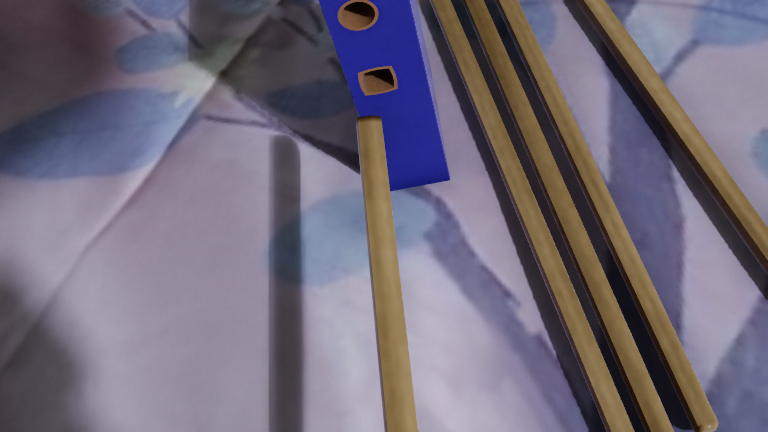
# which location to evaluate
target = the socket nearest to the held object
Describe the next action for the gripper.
Roll the held object 13° anticlockwise, as seen from its rear end. Move the held object 3.2 mm to the right and 3.6 mm nearer to the camera. Then guide it straight in.

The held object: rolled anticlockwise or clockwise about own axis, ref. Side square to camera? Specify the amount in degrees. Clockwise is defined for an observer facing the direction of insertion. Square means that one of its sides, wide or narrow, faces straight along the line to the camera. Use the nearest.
5° clockwise

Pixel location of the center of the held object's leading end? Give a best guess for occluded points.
[368, 122]

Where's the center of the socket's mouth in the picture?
[378, 81]

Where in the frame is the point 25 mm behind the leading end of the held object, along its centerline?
[378, 210]

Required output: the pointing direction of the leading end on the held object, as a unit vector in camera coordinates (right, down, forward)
[-0.09, -0.81, 0.58]

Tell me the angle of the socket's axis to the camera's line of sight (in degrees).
46

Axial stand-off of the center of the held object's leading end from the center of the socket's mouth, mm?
8.9 mm

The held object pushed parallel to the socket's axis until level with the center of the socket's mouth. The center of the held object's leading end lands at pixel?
[365, 93]

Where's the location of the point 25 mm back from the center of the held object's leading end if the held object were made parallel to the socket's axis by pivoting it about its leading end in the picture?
[378, 212]
